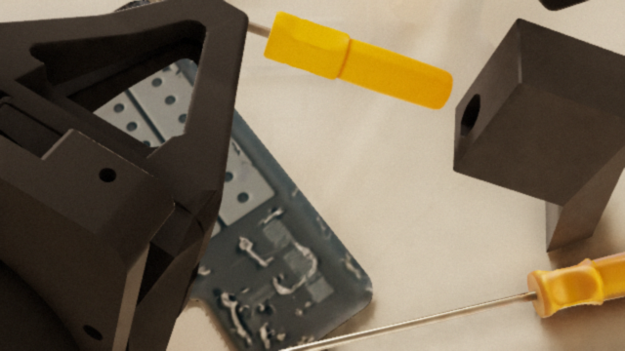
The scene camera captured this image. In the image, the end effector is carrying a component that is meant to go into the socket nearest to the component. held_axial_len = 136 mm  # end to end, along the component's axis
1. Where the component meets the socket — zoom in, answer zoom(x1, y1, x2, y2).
zoom(290, 0, 530, 240)
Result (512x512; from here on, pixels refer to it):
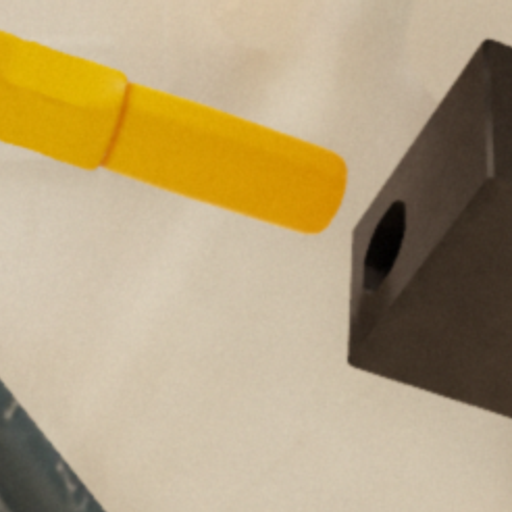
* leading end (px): (335, 198)
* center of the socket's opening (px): (383, 246)
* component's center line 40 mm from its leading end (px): (41, 100)
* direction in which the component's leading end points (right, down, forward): [0.95, 0.30, 0.12]
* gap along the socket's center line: 7.4 mm
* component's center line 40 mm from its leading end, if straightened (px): (43, 99)
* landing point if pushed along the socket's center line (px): (388, 216)

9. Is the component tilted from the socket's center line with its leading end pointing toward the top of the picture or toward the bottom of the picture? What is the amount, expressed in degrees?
0°

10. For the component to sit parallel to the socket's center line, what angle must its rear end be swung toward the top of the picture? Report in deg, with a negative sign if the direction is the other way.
0

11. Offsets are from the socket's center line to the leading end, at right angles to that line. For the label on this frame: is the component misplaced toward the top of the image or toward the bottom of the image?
Top

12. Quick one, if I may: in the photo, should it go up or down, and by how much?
Down, 3.9 mm
